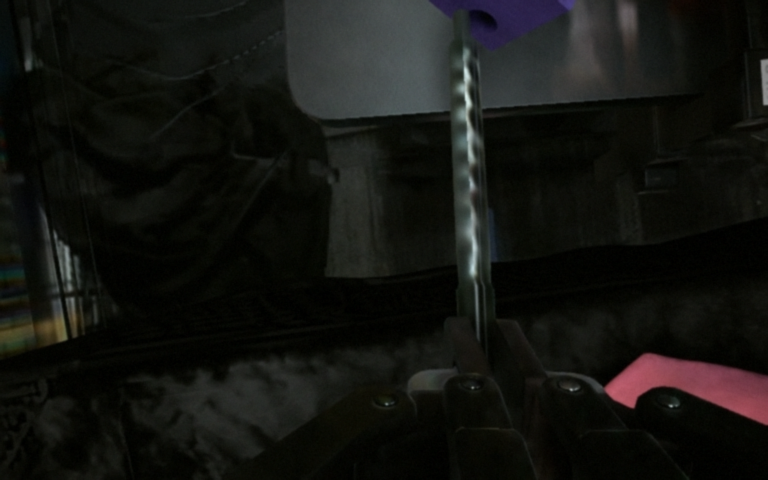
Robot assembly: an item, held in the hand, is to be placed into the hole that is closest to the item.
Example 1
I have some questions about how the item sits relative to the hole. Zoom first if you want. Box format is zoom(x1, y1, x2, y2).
zoom(380, 0, 510, 130)
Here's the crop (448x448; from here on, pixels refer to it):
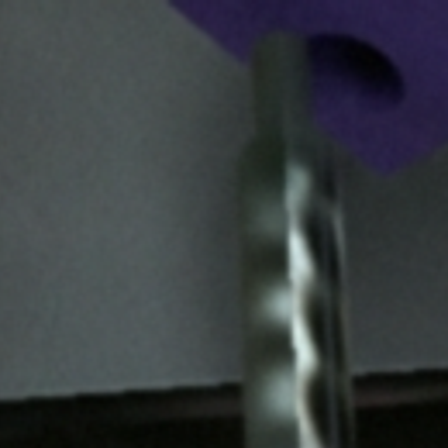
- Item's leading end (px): (280, 50)
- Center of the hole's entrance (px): (350, 74)
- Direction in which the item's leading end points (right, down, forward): [0.00, -0.96, 0.29]
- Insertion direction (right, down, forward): [0.44, -0.87, 0.21]
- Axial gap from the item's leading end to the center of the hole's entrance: 3.0 mm
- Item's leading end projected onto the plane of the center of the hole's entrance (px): (292, 26)
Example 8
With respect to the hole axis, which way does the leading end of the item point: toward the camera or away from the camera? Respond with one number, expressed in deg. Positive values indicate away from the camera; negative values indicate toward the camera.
+8
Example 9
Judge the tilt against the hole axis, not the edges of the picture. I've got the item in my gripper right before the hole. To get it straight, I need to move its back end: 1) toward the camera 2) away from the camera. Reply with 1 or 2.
2
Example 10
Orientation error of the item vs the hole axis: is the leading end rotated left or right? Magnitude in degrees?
Left, 26°
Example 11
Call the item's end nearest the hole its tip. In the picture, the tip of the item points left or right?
left
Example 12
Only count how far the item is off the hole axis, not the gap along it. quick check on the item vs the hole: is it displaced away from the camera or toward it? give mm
toward the camera, 2.5 mm
